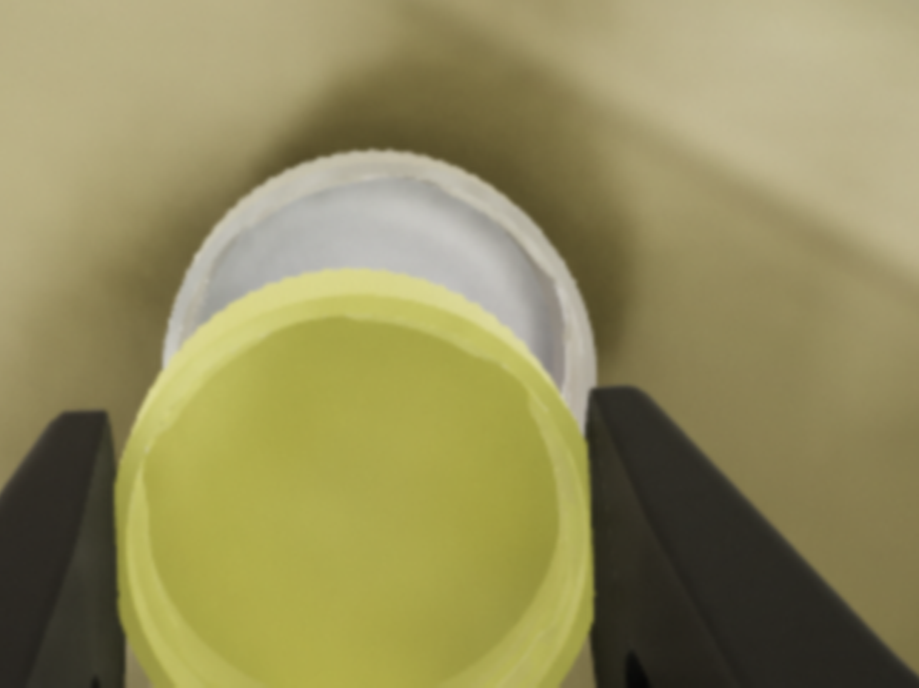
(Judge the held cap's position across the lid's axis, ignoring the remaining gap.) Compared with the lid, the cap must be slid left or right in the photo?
Right
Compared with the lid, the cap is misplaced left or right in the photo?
Left
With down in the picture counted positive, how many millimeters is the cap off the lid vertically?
-4.3 mm
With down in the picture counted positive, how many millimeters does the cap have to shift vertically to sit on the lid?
4.3 mm
